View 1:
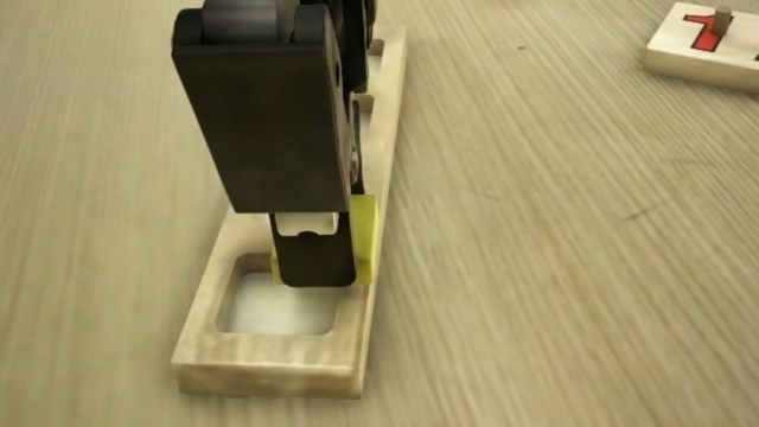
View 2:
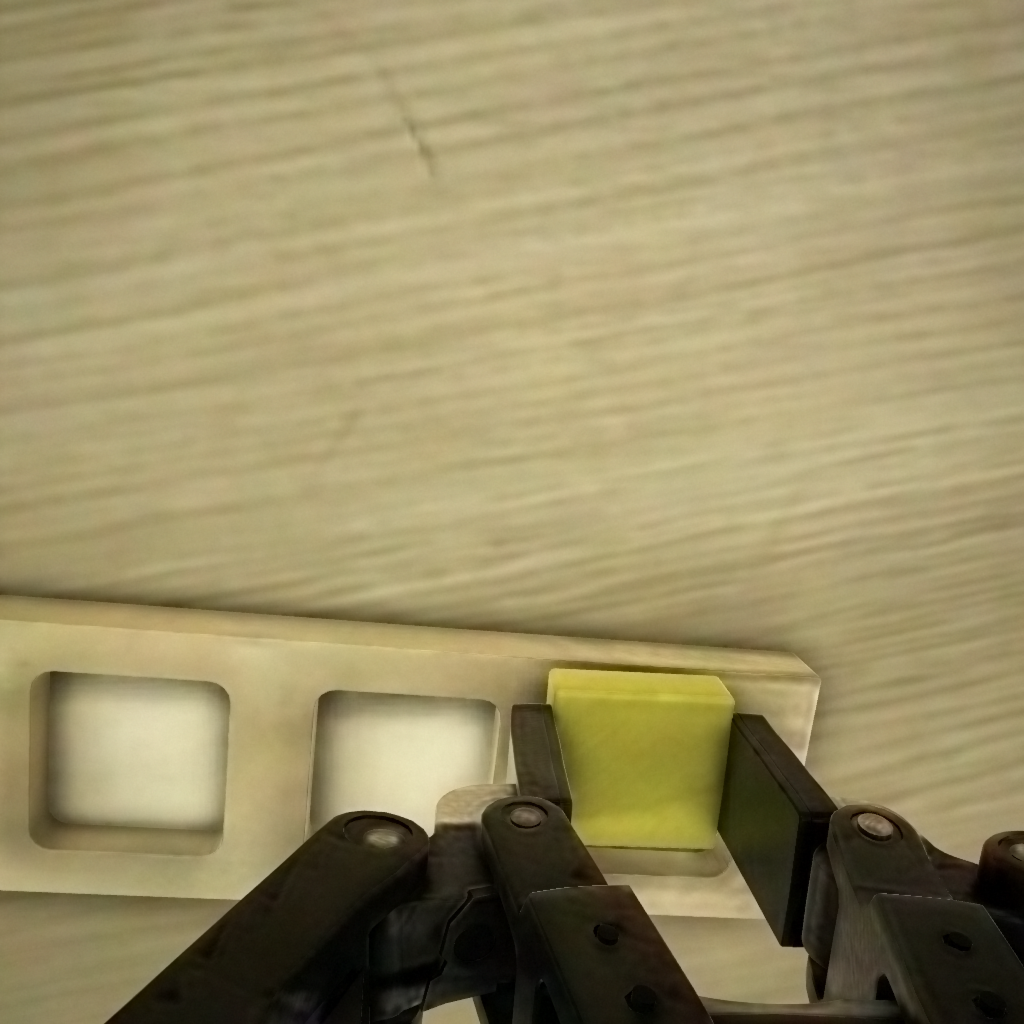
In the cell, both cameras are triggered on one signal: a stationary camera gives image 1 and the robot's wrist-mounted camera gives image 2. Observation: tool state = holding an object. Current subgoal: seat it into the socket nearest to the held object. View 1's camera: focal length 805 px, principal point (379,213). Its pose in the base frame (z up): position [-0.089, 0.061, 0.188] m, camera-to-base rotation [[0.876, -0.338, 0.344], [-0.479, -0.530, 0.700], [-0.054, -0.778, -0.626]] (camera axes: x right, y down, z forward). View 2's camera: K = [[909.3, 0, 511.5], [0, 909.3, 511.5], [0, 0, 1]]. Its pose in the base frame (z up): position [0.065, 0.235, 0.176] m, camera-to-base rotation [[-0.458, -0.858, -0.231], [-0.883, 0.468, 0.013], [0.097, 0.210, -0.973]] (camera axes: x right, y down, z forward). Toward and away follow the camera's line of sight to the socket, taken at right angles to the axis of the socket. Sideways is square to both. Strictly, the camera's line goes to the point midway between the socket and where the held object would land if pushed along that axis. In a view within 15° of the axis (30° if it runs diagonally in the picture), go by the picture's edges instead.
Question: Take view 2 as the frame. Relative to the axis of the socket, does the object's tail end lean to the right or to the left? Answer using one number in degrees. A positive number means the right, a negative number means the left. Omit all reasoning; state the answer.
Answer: -1.8
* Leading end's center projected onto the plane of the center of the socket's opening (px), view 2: (617,725)
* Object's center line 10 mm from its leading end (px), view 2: (637,770)
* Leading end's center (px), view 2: (626,744)
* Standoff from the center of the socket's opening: 8 mm
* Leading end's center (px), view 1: (329,251)
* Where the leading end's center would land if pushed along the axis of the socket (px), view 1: (331,270)
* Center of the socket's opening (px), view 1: (282,291)
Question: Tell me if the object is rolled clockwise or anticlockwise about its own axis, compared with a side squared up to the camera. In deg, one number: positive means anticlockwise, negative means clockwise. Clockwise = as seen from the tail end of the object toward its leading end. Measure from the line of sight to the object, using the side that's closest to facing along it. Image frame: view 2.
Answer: -26.1
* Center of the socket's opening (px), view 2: (656,794)
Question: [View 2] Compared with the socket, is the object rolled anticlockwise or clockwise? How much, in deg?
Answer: Anticlockwise, 2.1 deg
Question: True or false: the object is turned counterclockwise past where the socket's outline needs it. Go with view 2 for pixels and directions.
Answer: True
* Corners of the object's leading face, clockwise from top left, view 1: (289,221), (379,220), (373,285), (274,286)
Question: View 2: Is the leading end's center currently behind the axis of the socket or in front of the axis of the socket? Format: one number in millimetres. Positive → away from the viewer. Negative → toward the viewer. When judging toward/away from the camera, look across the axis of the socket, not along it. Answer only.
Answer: -17
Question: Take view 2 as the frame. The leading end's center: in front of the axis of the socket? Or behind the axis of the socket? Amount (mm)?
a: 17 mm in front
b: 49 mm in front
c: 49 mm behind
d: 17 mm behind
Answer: a
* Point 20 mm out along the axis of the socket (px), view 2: (685,852)
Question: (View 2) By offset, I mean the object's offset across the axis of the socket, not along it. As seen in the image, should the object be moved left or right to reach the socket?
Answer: Right
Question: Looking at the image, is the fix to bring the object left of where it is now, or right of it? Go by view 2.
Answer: The fix is to bring it right.
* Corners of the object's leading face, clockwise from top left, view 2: (548,666), (719,674), (700,818), (535,813)
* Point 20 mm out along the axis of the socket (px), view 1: (273,242)
